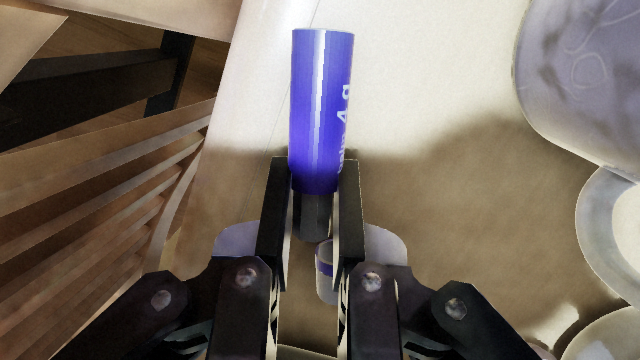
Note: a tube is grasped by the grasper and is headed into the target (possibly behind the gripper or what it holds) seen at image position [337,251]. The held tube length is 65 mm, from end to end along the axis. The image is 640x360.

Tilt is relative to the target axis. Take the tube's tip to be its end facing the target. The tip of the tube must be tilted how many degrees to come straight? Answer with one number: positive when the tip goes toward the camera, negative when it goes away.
-4°
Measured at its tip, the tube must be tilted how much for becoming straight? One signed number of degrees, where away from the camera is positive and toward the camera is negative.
+4°
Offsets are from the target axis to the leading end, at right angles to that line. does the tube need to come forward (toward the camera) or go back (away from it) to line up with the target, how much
back, 9.8 mm
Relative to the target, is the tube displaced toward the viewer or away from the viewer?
Toward the viewer
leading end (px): (311, 232)
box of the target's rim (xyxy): [318, 240, 356, 263]
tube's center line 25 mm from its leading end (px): (315, 164)
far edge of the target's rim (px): (336, 240)
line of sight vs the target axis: 54°
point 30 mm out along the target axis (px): (337, 182)
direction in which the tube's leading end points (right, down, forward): [-0.07, 0.94, 0.34]
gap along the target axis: 15.2 mm
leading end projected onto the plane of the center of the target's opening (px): (312, 267)
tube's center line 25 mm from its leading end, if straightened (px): (308, 166)
